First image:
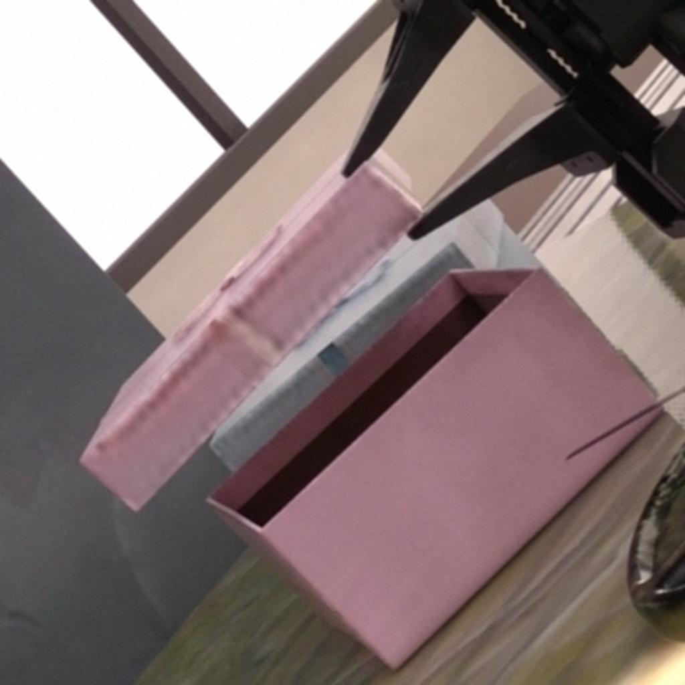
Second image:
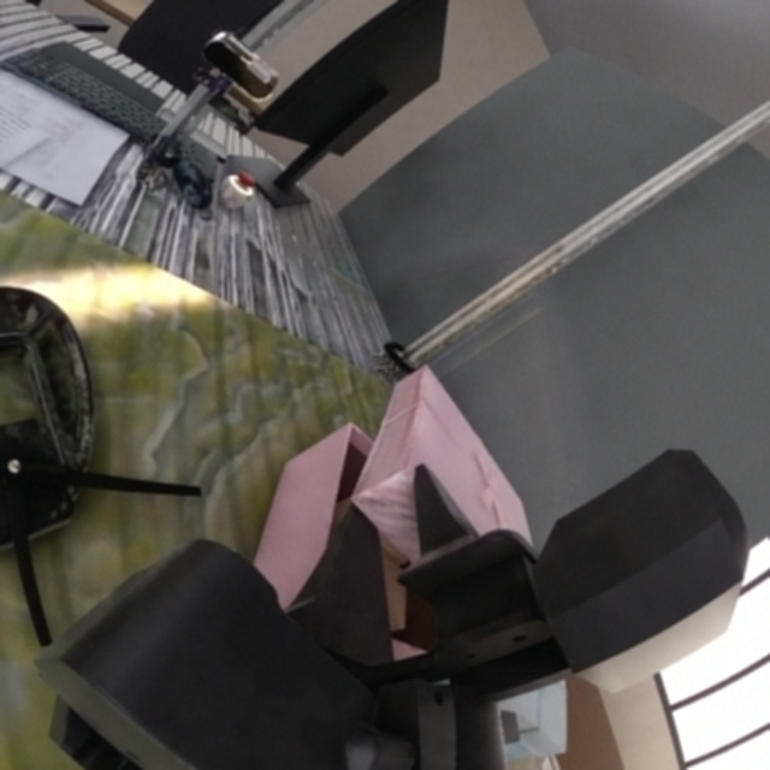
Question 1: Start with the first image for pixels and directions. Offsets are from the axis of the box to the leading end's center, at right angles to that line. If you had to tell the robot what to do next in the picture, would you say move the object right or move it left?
I'd say move it right.
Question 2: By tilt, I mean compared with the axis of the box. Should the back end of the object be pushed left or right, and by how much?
Right, 4.6°
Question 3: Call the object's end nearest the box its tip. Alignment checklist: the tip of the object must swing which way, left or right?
left
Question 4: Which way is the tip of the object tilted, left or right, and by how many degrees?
Right, 4.6 degrees
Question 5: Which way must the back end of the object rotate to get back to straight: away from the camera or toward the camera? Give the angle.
Toward the camera, 2.4°
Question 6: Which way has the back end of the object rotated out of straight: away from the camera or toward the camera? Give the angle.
Away from the camera, 2.4°
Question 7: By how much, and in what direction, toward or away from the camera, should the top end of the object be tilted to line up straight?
2.4° toward the camera
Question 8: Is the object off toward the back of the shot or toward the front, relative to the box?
Toward the front
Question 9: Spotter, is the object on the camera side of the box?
Yes
